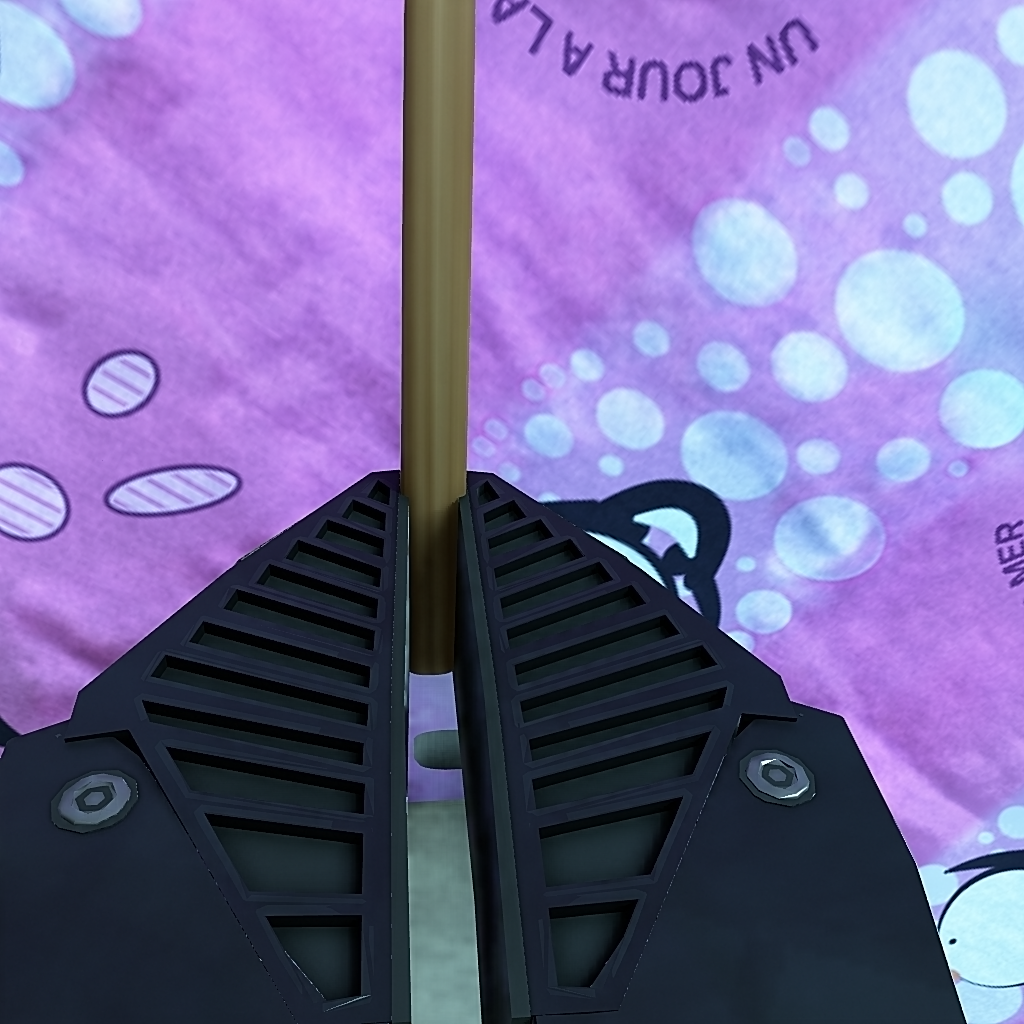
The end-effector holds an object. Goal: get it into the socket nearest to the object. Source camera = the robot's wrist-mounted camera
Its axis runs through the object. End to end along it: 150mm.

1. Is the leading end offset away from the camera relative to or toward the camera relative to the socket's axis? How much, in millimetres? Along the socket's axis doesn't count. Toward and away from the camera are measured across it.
Away, 0.4 mm
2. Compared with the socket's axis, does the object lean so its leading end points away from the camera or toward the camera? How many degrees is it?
Away, 5.6°
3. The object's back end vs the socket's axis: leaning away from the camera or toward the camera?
Toward
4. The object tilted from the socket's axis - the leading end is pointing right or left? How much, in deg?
Left, 0.5°
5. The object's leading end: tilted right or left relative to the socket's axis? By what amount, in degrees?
Left, 0.5°
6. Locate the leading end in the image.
[431, 667]
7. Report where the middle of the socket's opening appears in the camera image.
[452, 748]
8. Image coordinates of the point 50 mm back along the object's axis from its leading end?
[436, 273]
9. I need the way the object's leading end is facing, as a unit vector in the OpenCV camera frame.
[-0.05, 0.86, 0.51]
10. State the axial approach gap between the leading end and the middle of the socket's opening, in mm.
12.6 mm
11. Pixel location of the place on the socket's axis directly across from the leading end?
[454, 669]
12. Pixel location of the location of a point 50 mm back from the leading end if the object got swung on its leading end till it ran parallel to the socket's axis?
[432, 261]
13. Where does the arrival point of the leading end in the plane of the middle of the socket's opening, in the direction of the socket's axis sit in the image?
[430, 747]
